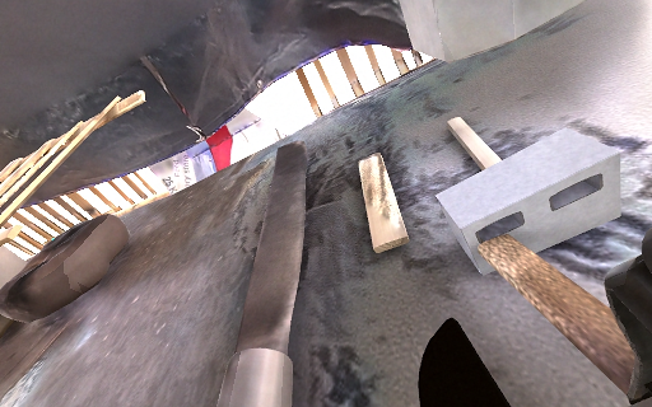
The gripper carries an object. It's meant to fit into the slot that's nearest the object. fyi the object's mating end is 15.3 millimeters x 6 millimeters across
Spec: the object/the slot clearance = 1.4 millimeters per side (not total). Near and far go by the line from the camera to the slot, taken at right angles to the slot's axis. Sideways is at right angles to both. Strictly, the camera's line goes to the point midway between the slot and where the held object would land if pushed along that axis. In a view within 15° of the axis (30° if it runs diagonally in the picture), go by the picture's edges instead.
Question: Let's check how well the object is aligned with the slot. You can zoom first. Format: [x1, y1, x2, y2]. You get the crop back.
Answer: [440, 180, 620, 360]
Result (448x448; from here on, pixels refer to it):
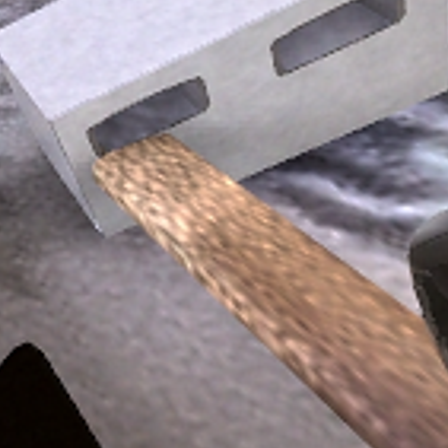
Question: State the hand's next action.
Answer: Swing the object's tail end 8.4° left, pivoting on its leading end. Roll it 13.6° counterclockwise, as seen from its tail end. Shift the object 6.4 mm right and 4.5 mm to the near side. Then push it straight in.
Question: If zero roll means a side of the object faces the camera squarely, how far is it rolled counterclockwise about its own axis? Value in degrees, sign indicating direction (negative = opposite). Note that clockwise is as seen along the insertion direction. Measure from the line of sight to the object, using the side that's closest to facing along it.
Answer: -31.4
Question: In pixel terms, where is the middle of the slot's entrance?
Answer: (147, 117)
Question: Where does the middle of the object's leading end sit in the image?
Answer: (131, 156)
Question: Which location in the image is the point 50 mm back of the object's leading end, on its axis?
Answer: (418, 396)
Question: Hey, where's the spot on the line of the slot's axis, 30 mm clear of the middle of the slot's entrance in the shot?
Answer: (271, 251)
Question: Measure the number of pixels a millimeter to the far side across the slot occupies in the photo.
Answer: 3.8
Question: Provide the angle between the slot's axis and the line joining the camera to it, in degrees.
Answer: 51.9°
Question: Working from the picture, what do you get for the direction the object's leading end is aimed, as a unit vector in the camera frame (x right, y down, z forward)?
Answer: [-0.16, -0.44, 0.88]
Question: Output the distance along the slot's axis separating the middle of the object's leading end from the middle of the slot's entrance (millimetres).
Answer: 1.6 mm
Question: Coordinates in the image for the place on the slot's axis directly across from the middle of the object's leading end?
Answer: (153, 123)
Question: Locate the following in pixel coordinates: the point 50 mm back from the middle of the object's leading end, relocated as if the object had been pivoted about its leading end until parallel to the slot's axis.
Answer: (363, 432)
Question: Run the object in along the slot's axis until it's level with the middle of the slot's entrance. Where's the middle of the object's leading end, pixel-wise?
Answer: (126, 150)
